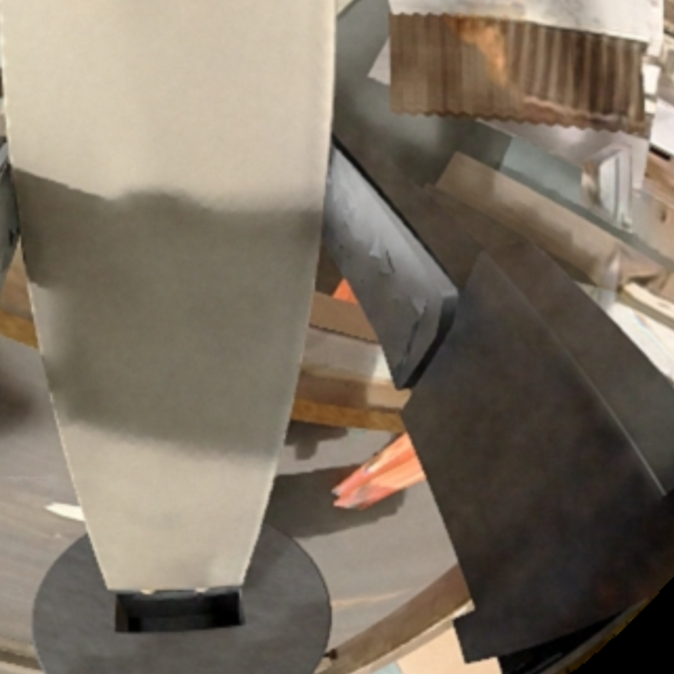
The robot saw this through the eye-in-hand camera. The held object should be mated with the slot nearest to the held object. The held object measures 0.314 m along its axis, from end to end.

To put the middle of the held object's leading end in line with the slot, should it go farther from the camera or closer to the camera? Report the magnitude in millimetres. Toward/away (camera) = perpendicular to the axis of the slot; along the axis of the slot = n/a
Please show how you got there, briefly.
Leading end at (174, 584), slot at (178, 611)
Gap along the axis ≈ 19.6 mm
Pushed straight in, it lands at (178, 601)
Its miss has a component of 9.9 px farther from the camera
Scale that way ≈ 1.99 px/mm
Offset = 9.9 / 1.99 = 5.0 mm
Answer: closer, 5.0 mm
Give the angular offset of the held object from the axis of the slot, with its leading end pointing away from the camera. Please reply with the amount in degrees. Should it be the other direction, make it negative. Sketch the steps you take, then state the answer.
If it were straight, the held object would be seen about 25° from end-on
It's seen about 20° from end-on
Its back end leans 25 - 20 = 5° closer to the camera, so its leading end points farther from the camera
Answer: +5
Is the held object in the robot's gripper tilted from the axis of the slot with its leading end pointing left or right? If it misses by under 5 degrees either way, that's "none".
none
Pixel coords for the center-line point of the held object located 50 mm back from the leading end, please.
(174, 533)
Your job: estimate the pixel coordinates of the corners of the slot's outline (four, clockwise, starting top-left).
(116, 594), (239, 585), (245, 624), (114, 632)
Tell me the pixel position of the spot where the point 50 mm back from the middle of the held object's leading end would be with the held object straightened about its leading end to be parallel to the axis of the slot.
(160, 523)
